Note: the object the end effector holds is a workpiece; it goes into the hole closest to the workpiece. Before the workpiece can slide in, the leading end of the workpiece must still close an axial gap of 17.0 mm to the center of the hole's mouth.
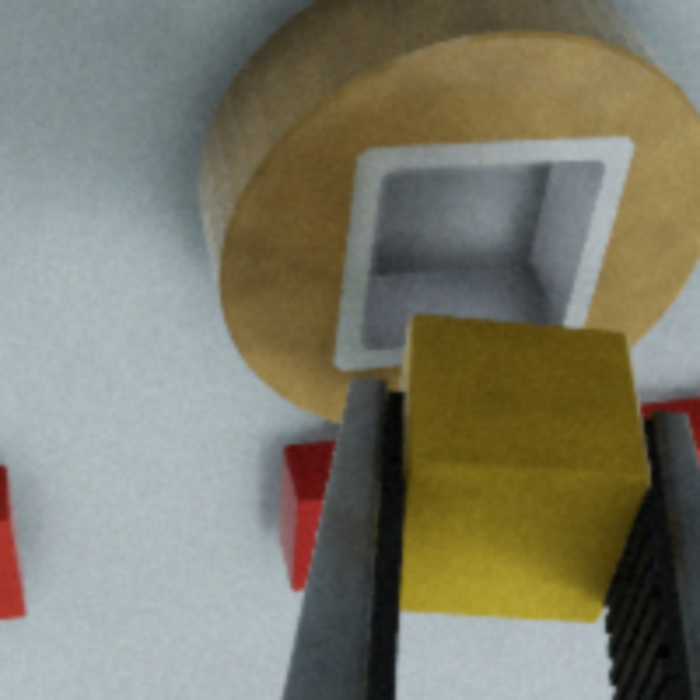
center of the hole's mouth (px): (479, 258)
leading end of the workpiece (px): (503, 398)
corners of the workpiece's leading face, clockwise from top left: (409, 307), (629, 327), (585, 478), (388, 463)
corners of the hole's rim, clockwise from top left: (382, 170), (607, 159), (561, 332), (358, 351)
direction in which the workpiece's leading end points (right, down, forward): [-0.01, -0.68, 0.73]
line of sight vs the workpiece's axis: 45°
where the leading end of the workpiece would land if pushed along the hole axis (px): (468, 314)
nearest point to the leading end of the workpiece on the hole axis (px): (516, 341)
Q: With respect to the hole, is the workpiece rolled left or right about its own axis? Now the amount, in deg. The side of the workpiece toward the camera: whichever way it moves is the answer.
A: left, 1°
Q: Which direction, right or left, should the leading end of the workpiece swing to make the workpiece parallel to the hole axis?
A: left
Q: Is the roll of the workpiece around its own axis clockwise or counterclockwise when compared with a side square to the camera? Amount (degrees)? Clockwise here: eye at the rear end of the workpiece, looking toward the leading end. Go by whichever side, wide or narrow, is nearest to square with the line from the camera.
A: clockwise, 11°
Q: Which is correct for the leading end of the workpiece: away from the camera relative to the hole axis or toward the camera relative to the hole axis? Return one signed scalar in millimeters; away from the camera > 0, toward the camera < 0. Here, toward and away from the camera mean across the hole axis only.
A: 9.9
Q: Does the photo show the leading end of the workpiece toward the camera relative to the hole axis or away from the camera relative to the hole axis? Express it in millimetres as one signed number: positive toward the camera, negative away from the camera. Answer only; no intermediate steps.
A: -9.9
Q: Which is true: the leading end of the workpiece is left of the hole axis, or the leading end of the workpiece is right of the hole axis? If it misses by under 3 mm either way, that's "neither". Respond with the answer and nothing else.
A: left
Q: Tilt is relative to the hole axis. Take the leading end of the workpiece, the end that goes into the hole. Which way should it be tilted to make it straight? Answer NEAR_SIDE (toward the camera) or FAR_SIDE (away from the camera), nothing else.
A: NEAR_SIDE
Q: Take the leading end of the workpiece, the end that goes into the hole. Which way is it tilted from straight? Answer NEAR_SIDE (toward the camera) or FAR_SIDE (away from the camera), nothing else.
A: FAR_SIDE
